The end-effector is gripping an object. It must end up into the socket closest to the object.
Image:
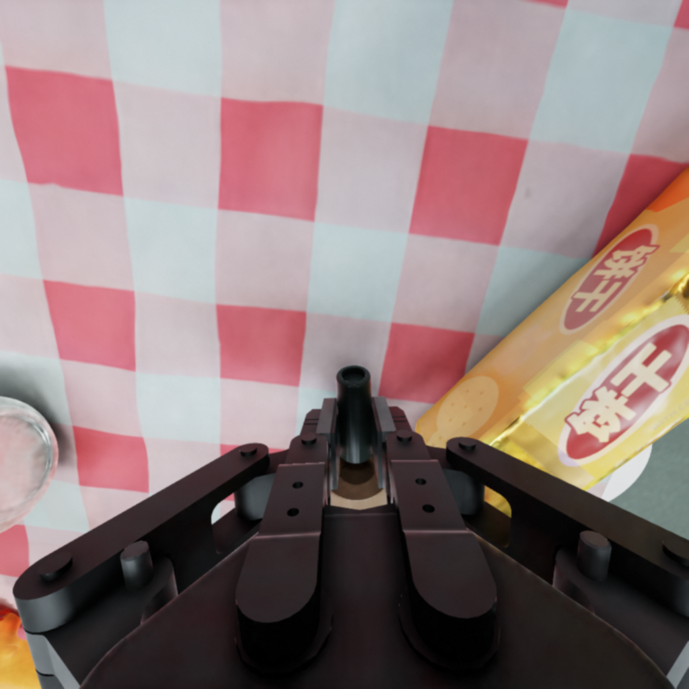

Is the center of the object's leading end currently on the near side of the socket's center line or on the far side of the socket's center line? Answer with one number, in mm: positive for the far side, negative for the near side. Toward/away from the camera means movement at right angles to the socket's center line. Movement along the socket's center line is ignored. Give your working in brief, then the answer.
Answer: Leading end at (356, 449), socket at (356, 466)
Gap along the axis ≈ 6.4 mm
Pushed straight in, it lands at (356, 458)
Its miss has a component of 8.6 px to the far side
Scale that way ≈ 1.86 px/mm
Offset = 8.6 / 1.86 = 4.6 mm
So: 4.6
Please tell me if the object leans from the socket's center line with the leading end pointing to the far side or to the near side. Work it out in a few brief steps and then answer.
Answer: Leading end at (356, 449)
30 mm back along its center line: (354, 400)
If it were straight, that would be at (354, 404)
The difference has a component of 4.1 px to the far side
At about 1.76 px/mm, that's 4.1 / 1.76 = 2.3 mm
Its back end leans asin(2.3 / 30) = 4° that way, so its leading end points to the near side
So: near side
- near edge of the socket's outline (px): (357, 484)
